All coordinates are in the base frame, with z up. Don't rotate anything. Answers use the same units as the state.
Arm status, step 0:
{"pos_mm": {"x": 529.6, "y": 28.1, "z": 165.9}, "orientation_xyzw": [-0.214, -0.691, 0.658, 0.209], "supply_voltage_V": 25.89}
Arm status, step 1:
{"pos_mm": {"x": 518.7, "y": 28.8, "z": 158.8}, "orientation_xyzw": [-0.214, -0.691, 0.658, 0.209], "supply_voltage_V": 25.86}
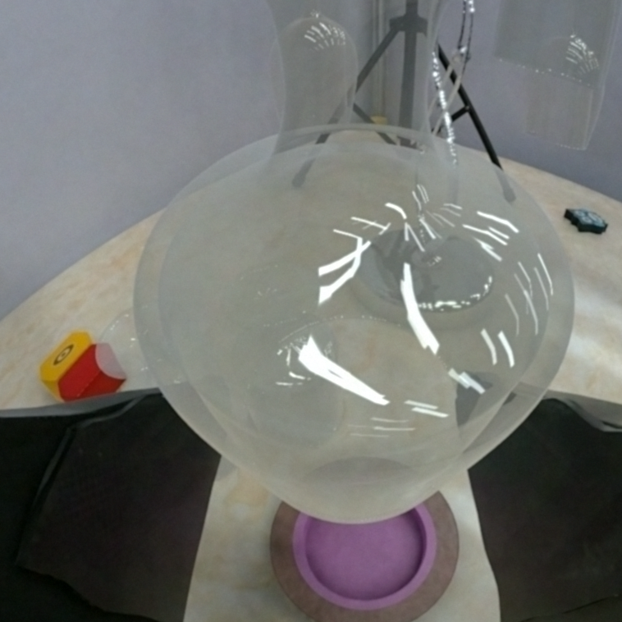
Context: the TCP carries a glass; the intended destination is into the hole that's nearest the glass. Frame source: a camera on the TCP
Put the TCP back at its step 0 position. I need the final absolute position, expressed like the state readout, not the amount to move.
{"x": 529.6, "y": 28.1, "z": 165.9}
